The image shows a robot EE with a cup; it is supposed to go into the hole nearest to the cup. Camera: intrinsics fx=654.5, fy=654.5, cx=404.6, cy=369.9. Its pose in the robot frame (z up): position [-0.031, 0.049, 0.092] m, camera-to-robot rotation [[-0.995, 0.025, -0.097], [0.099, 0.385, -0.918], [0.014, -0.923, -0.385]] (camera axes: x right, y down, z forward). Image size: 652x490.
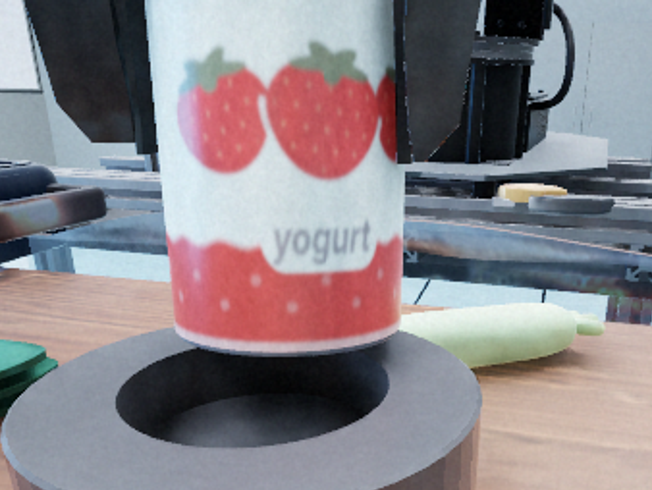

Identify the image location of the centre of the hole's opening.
(257, 383)
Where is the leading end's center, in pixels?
(291, 327)
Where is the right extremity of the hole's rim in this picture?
(387, 374)
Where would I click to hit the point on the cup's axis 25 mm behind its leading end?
(287, 200)
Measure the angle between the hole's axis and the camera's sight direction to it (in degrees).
66.6 deg
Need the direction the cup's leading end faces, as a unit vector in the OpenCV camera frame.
[-0.02, 0.95, 0.30]
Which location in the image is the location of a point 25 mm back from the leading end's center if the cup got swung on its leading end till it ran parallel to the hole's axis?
(284, 201)
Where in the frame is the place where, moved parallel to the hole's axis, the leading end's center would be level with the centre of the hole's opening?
(292, 347)
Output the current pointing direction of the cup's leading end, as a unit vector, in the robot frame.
[0.01, 0.09, -1.00]
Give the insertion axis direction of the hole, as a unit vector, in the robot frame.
[0.00, 0.00, -1.00]
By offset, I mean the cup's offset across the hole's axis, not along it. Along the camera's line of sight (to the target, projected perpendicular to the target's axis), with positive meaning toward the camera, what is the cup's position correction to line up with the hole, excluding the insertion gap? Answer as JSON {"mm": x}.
{"mm": 17}
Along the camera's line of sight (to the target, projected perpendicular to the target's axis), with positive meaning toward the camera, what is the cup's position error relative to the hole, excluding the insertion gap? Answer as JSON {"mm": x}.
{"mm": -17}
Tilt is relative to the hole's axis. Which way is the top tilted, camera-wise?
Away from the camera.
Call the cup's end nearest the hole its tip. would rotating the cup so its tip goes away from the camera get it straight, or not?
yes
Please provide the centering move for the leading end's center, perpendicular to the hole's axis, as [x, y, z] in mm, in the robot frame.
[5.2, 17.7, 0.0]
